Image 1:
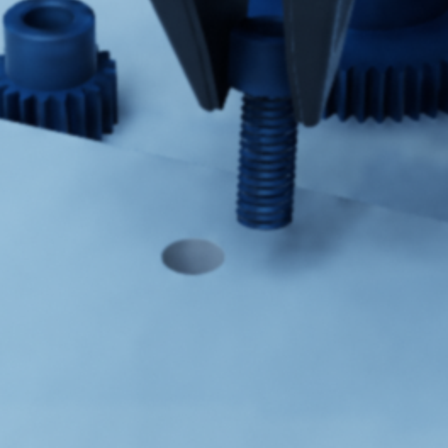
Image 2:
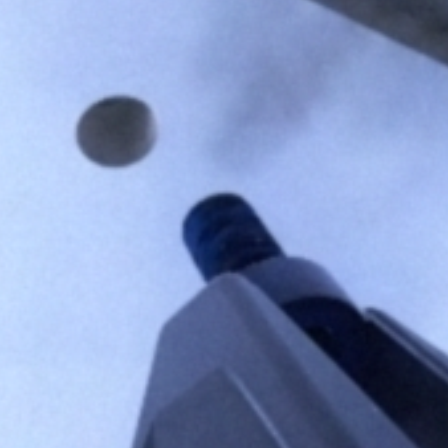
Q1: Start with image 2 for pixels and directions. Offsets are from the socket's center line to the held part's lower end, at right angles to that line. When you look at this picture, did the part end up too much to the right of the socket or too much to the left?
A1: right

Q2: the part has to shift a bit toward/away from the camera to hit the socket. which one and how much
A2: toward, 8 mm

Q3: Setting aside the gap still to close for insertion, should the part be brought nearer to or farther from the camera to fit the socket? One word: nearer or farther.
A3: nearer

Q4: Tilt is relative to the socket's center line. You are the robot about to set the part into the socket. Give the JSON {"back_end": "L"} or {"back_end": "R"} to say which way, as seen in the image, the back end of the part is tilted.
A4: {"back_end": "R"}

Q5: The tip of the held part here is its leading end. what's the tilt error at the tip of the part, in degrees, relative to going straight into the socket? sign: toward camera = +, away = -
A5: -10°

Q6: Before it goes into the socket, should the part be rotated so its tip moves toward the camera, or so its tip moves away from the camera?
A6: It should be rotated so its tip moves toward the camera.

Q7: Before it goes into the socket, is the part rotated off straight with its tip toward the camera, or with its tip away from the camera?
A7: It's rotated with its tip away from the camera.
